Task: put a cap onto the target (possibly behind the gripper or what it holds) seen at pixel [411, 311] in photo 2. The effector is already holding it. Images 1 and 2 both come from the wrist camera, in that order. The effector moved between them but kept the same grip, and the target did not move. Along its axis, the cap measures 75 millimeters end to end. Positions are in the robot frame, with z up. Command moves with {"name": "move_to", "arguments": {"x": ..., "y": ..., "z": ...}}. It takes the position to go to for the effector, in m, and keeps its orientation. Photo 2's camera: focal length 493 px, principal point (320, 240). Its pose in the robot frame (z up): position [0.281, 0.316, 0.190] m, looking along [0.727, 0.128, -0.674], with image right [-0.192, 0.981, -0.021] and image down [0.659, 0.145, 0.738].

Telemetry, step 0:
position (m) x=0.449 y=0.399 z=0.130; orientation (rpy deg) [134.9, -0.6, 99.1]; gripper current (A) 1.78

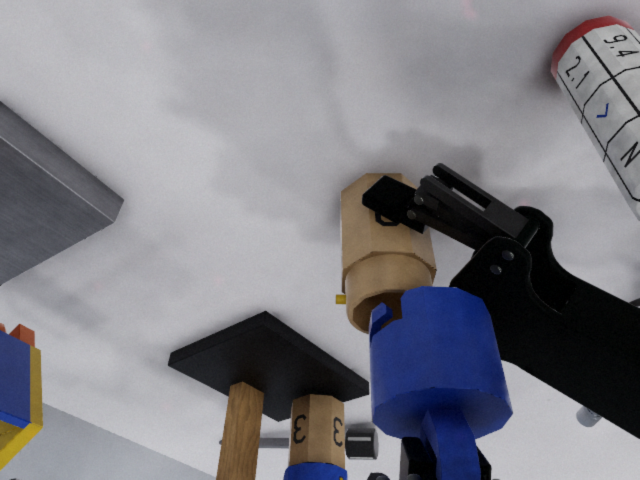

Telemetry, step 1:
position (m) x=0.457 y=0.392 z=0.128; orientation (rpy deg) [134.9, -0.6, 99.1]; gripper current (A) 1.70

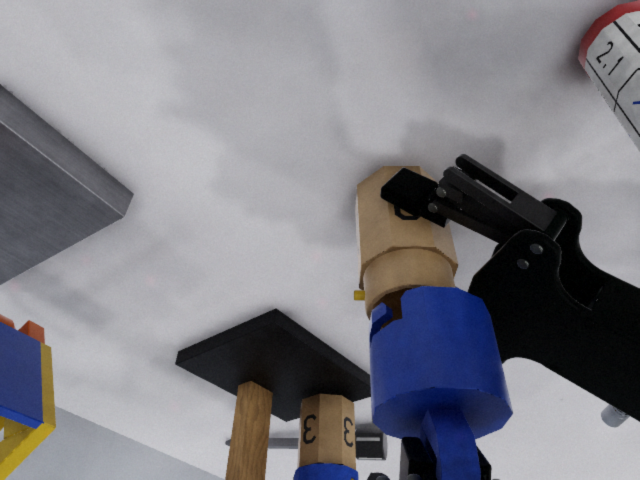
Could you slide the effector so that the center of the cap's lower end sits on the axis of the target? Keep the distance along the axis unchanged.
{"name": "move_to", "arguments": {"x": 0.458, "y": 0.386, "z": 0.128}}
